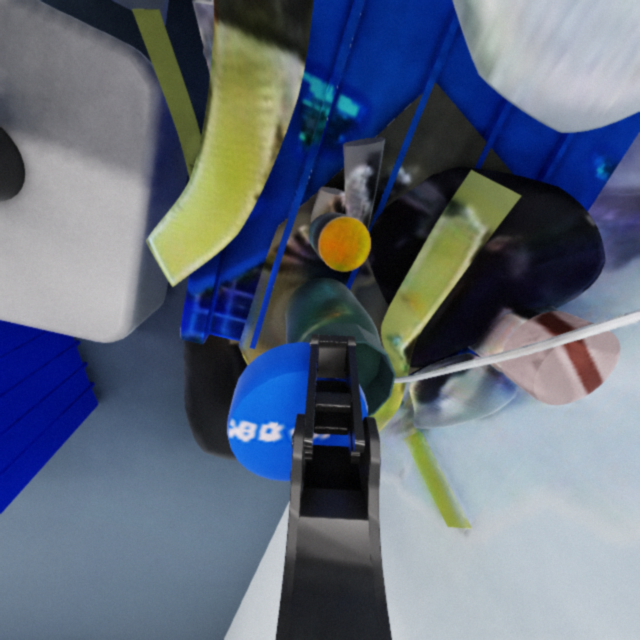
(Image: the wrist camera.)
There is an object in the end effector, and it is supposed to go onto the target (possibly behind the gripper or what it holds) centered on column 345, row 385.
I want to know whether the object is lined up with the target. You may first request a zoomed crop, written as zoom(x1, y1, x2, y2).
zoom(160, 220, 550, 610)
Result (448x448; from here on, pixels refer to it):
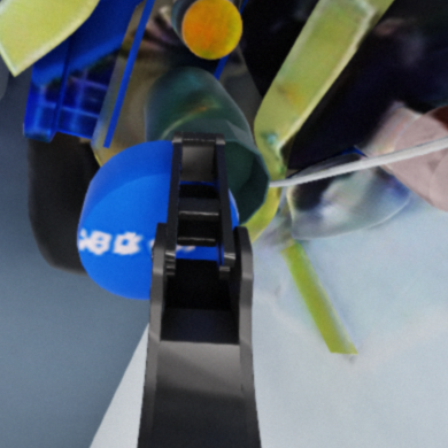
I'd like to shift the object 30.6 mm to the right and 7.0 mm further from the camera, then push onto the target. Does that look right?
Not yet. Swing the object's back end 3° to the left, pivoting on its leading end. Then make that move, and push it straight on.
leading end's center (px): [158, 203]
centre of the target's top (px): [213, 190]
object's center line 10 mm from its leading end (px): [160, 216]
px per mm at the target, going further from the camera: 1.4
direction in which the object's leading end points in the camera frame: [-0.18, -0.37, 0.91]
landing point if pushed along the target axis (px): [157, 193]
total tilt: 3°
